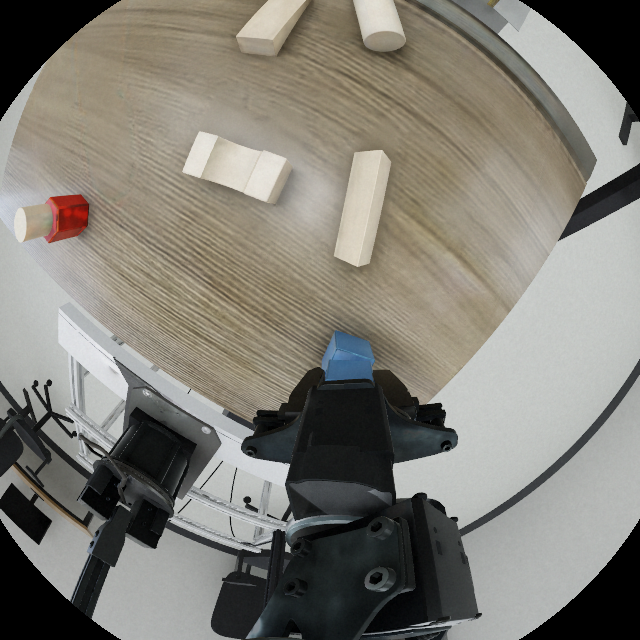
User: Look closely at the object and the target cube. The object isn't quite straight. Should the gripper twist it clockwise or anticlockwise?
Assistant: clockwise

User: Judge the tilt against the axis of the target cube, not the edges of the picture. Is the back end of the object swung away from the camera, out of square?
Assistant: No

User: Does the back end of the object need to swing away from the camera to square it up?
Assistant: Yes

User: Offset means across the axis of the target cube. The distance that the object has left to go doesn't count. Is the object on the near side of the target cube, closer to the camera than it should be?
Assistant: No

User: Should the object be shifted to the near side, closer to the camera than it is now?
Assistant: Yes

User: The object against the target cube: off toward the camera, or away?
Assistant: away
